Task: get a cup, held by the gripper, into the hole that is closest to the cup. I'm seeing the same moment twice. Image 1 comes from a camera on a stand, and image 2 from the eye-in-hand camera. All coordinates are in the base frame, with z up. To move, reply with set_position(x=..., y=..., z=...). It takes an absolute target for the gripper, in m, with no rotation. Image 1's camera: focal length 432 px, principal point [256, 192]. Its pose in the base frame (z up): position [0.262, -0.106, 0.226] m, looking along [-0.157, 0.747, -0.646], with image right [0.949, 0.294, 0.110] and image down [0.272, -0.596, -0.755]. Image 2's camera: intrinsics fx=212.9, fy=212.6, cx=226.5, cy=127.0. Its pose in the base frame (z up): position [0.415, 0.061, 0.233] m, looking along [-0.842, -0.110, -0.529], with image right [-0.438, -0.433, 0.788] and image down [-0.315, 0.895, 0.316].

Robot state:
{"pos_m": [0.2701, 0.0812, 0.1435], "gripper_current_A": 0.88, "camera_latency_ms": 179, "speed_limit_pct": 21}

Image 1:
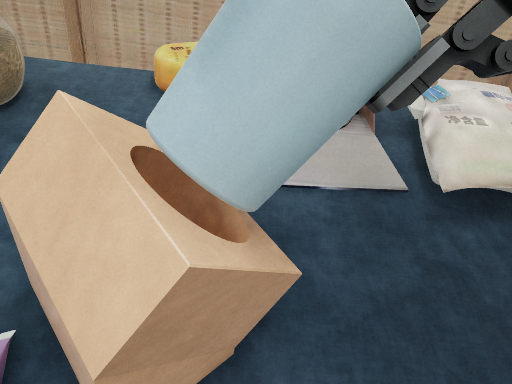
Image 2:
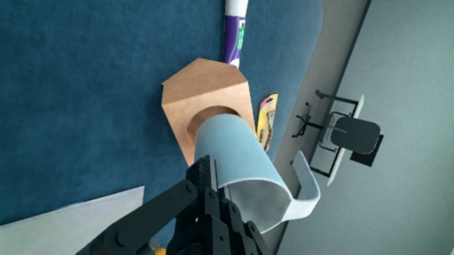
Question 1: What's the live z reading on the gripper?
0.1435
